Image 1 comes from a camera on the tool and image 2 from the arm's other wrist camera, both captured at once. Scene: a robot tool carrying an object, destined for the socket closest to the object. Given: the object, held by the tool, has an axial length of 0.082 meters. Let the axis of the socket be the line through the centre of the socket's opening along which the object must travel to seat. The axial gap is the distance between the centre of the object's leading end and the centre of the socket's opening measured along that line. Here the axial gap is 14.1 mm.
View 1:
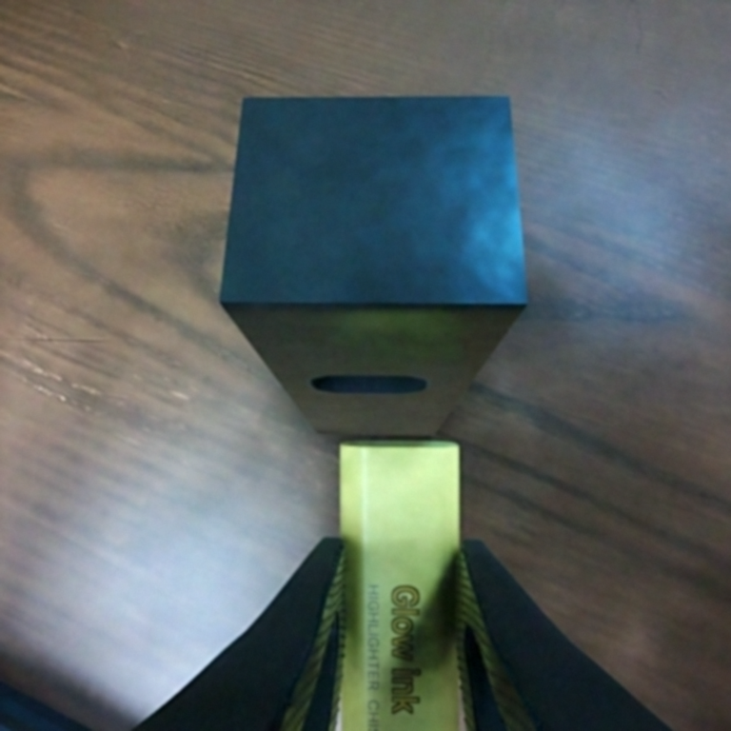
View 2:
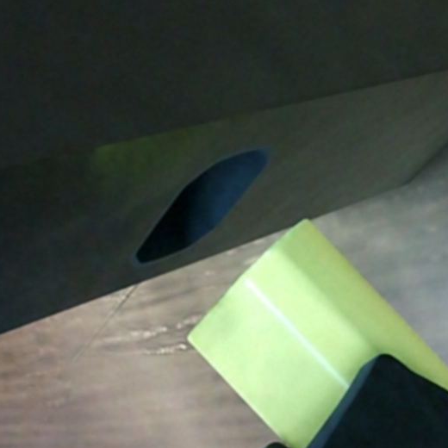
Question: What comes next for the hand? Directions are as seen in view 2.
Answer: Tilt the object's back end 9.9° left and 8.4° towards the camera, pivoting on its leading end. Move the object 9.3 mm away from the camera. Then slide it straight in.
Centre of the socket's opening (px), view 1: [368, 385]
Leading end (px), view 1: [399, 443]
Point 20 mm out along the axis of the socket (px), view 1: [367, 474]
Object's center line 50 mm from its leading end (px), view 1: [399, 697]
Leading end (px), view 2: [244, 280]
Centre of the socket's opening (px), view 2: [201, 208]
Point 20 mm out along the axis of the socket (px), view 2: [278, 325]
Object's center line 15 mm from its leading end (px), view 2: [325, 366]
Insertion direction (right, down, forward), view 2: [-0.55, -0.80, 0.22]
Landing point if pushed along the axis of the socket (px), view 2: [186, 192]
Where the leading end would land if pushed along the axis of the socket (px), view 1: [399, 377]
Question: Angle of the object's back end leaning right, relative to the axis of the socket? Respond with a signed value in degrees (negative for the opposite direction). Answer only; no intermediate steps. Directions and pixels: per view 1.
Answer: 0.4
